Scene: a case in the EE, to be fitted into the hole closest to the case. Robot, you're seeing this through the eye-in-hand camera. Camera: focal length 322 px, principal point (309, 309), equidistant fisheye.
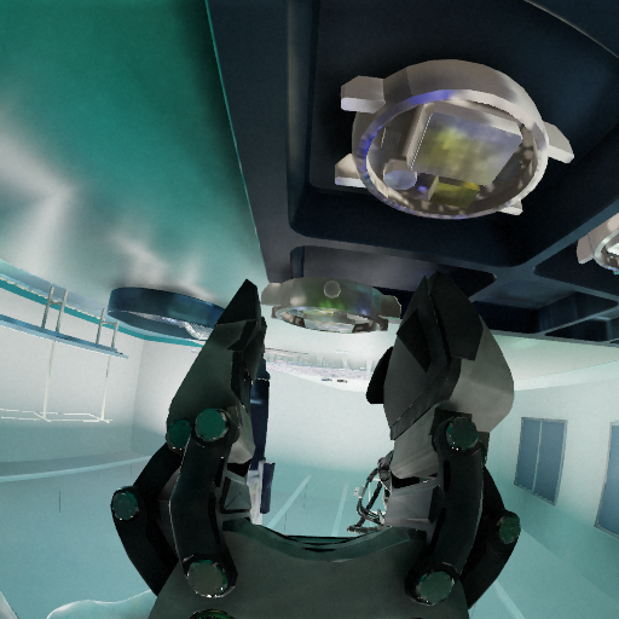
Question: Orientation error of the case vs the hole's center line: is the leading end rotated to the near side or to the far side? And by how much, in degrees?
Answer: near side, 1 degree

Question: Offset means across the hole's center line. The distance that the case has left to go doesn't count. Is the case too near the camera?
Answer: Yes

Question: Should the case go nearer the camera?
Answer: No
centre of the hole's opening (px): (379, 293)
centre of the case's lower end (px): (332, 293)
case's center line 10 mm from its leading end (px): (329, 322)
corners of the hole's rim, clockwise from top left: (291, 243), (503, 275), (426, 321), (293, 306)
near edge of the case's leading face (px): (329, 274)
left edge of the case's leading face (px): (279, 289)
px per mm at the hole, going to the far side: 0.9
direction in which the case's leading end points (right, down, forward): [0.13, -0.96, 0.24]
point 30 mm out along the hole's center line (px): (373, 378)
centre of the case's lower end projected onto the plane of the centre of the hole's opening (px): (333, 283)
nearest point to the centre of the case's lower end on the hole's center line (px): (378, 303)
